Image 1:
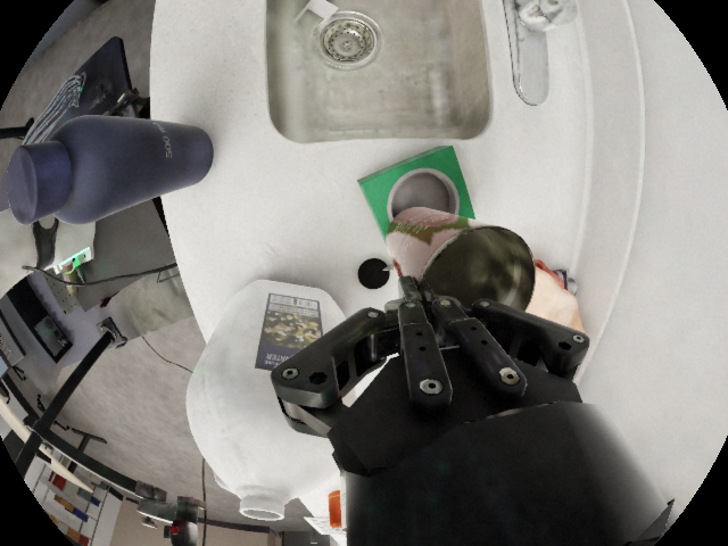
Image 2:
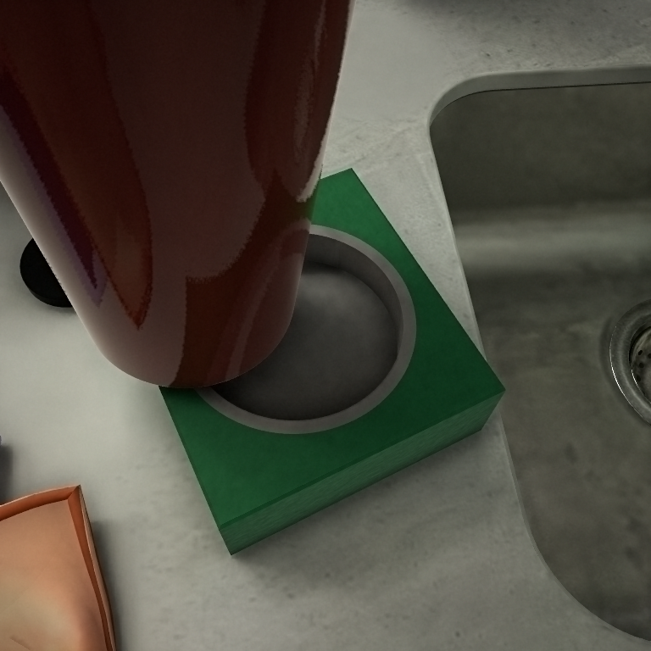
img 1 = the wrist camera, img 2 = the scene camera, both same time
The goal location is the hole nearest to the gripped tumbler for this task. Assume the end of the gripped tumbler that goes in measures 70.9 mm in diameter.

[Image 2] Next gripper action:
Tilt the gripped tumbler's rear end 4° left, pivoting on its leading end. Shift the gripped tumbler 0.0330 m right and 0.0124 m closer to the camera. Then guide it straight in.
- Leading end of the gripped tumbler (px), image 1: [417, 238]
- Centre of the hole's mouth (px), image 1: [425, 206]
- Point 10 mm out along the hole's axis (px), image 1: [428, 208]
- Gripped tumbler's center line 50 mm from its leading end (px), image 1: [433, 252]
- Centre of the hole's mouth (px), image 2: [295, 319]
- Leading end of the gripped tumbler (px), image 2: [191, 297]
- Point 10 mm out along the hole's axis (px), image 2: [294, 303]
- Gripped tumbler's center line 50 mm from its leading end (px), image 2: [175, 195]
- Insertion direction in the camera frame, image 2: [-0.03, 0.50, 0.87]
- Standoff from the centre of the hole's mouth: 0.0032 m
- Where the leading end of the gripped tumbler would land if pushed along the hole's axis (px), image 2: [192, 302]
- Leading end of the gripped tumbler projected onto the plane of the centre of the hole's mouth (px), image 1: [416, 237]
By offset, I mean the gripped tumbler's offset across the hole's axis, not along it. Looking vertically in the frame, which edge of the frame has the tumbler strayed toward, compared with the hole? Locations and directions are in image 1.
The bottom edge
